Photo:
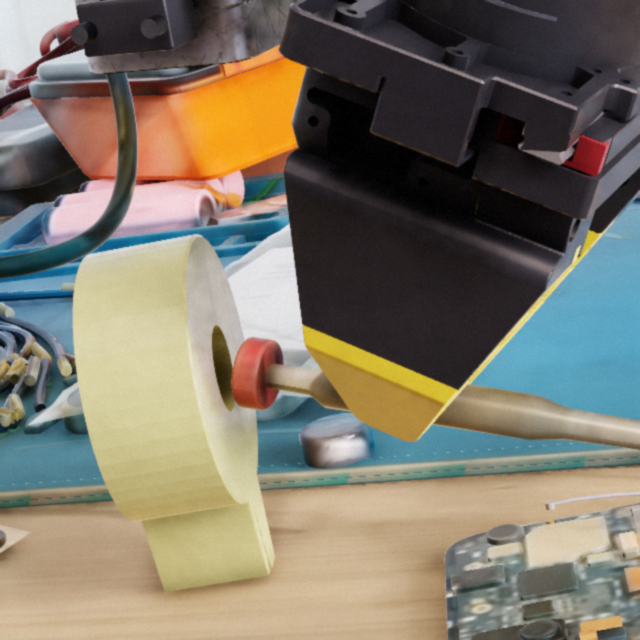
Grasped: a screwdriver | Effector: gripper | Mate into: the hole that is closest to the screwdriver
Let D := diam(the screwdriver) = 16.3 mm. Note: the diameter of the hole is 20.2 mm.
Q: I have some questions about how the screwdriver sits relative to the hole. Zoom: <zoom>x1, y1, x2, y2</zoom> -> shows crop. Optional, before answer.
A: <zoom>150, 300, 320, 470</zoom>
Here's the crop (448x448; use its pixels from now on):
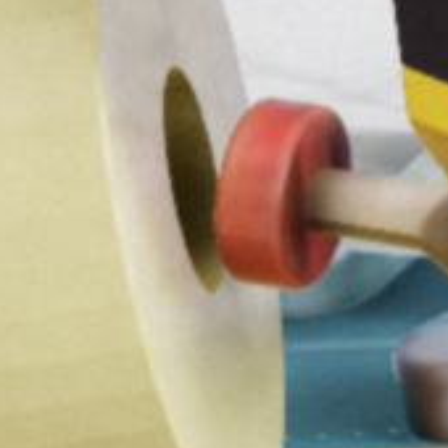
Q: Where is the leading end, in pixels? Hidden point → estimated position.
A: [249, 188]
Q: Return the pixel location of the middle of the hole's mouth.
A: [194, 179]
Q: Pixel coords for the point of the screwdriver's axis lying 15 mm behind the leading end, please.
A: [408, 214]
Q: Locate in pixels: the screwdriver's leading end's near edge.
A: [212, 189]
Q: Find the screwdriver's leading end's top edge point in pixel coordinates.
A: [260, 95]
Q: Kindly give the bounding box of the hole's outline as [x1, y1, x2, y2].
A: [163, 66, 224, 293]
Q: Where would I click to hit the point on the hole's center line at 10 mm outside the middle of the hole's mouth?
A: [304, 160]
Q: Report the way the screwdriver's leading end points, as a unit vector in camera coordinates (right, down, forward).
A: [-0.92, -0.14, 0.36]
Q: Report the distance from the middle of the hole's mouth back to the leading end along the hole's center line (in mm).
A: 5.1 mm
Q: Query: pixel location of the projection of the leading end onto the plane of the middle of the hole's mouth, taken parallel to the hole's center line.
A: [193, 198]
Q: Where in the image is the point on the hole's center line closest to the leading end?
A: [250, 169]
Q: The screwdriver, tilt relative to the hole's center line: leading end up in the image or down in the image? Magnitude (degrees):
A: Up, 18°
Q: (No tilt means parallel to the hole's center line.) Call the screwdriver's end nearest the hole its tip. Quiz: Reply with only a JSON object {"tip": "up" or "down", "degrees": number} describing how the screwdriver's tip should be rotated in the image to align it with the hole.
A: {"tip": "down", "degrees": 18}
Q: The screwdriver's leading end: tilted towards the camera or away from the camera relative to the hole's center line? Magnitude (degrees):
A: Away, 12°
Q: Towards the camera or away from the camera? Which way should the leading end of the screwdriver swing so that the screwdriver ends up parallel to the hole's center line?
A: Towards
